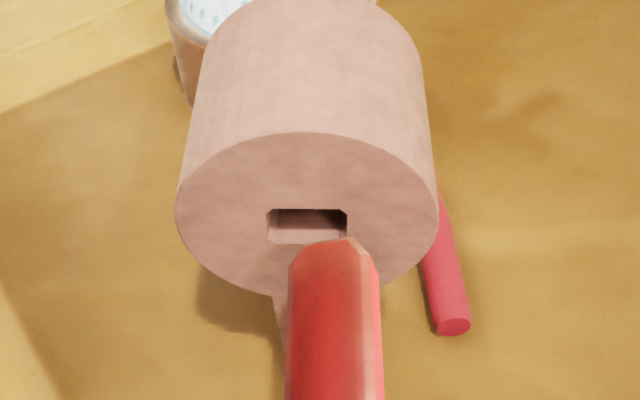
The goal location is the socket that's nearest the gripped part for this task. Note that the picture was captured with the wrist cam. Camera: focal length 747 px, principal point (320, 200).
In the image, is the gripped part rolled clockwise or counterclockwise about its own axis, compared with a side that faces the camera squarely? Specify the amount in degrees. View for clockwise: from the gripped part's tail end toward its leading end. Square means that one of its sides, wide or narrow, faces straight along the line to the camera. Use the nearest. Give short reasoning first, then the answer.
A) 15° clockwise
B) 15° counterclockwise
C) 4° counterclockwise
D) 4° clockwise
Across its leading end, its midline runs from (306, 253) to (361, 246)
Square to the camera, that would run from (305, 250) to (361, 250)
So it's rolled about 15° counterclockwise
Final answer: B

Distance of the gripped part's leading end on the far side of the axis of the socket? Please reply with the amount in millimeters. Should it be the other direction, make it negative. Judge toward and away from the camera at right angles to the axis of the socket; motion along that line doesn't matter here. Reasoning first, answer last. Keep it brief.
Leading end at (333, 250), socket at (306, 226)
Gap along the axis ≈ 12.0 mm
Pushed straight in, it lands at (333, 214)
Its miss has a component of 13.0 px toward the camera
Scale that way ≈ 2.41 px/mm
Offset = 13.0 / 2.41 = 5.4 mm
Final answer: -5.4

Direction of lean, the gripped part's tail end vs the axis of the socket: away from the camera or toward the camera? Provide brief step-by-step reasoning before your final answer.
If it were straight, the gripped part would be seen about 52° from end-on
It's seen about 58° from end-on
Its tail end leans 58 - 52 = 6° away from the camera, so its leading end points toward the camera
Final answer: Away

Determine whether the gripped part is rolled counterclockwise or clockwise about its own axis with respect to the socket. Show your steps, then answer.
Across its leading end, its midline runs from (306, 253) to (361, 246)
Matched to the socket, that would run from (305, 250) to (361, 250)
So it's rolled about 15° counterclockwise
Final answer: Counterclockwise

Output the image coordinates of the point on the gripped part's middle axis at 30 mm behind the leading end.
(333, 359)

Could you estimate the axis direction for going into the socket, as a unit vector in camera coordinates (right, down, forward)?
[0.02, -0.75, 0.67]

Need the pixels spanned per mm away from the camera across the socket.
2.4

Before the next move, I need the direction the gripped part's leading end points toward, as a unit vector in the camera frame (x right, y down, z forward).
[0.01, -0.81, 0.59]

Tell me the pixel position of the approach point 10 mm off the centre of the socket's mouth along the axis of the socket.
(305, 256)

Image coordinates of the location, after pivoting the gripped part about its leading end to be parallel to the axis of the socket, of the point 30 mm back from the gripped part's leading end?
(333, 353)
